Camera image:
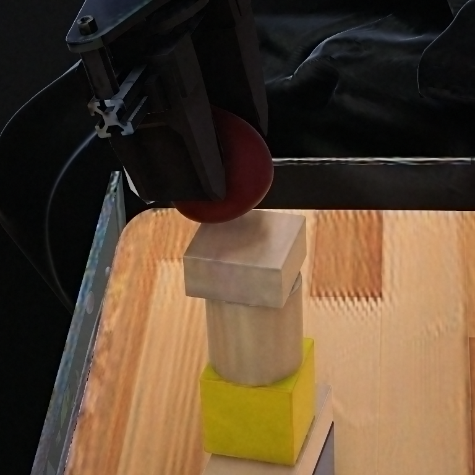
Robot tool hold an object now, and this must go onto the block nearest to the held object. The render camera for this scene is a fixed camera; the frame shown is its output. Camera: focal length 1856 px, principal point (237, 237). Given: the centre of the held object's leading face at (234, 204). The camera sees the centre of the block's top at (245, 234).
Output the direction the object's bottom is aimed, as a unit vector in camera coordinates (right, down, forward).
[0.41, 0.82, 0.40]
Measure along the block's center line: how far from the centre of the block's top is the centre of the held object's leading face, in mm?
9.6 mm
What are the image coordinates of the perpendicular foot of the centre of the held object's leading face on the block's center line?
(244, 207)
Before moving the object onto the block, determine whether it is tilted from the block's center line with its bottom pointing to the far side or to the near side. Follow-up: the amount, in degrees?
8 degrees to the near side
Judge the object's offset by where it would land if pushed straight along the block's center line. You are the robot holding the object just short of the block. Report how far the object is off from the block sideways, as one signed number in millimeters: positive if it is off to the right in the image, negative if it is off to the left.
-2.9 mm
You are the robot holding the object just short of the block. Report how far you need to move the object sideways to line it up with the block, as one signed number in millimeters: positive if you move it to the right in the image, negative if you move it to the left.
+2.9 mm
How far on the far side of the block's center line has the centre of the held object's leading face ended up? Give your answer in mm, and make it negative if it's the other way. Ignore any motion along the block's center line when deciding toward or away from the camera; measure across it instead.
1.9
